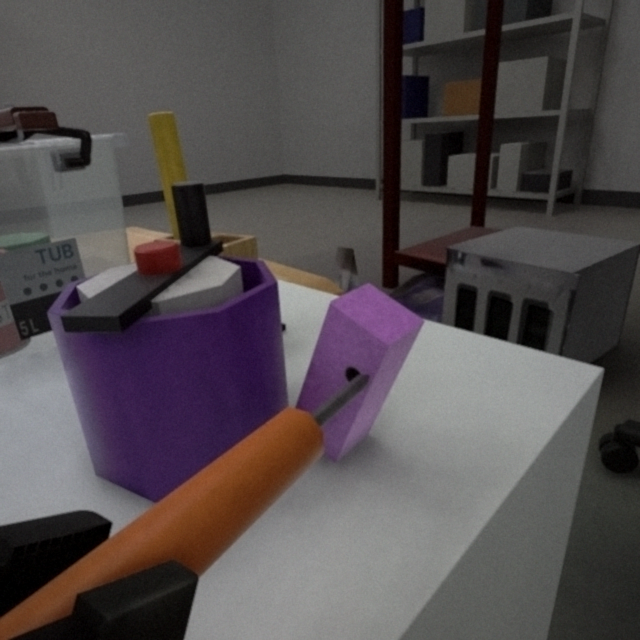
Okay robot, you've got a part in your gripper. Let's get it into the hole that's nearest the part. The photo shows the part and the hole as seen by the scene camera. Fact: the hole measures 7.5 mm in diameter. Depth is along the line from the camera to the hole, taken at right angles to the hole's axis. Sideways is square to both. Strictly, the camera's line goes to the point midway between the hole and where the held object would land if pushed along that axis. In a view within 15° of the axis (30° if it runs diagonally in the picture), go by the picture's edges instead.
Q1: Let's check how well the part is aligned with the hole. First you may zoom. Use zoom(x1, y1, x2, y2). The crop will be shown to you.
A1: zoom(320, 320, 430, 430)
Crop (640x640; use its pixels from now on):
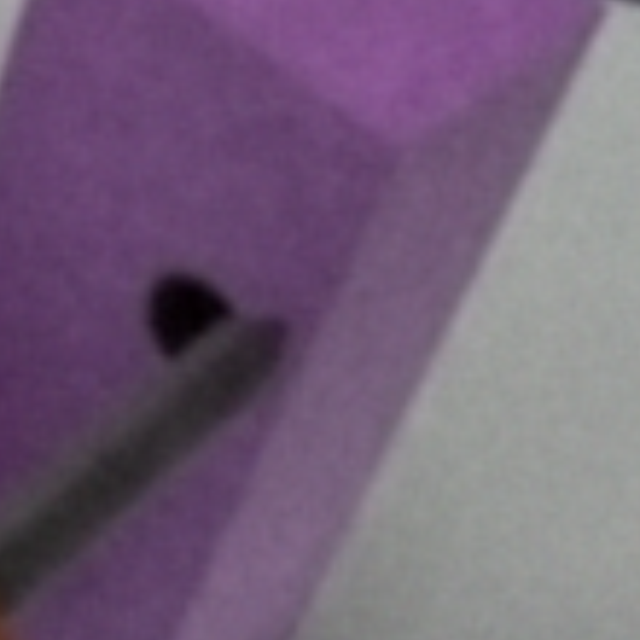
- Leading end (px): (278, 326)
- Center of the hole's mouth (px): (195, 328)
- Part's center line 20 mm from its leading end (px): (128, 454)
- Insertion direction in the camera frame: [0.64, -0.32, 0.70]
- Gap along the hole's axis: 2 mm
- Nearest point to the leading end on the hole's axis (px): (180, 339)
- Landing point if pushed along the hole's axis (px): (293, 316)
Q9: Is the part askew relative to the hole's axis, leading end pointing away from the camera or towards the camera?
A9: Away
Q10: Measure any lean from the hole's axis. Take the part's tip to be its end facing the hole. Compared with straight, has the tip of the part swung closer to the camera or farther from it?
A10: farther
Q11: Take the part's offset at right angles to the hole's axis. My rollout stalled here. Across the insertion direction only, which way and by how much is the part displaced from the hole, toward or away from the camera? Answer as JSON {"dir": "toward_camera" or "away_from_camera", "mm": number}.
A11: {"dir": "toward_camera", "mm": 8}
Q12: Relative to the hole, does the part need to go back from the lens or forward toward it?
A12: Back from the lens, 8 mm.
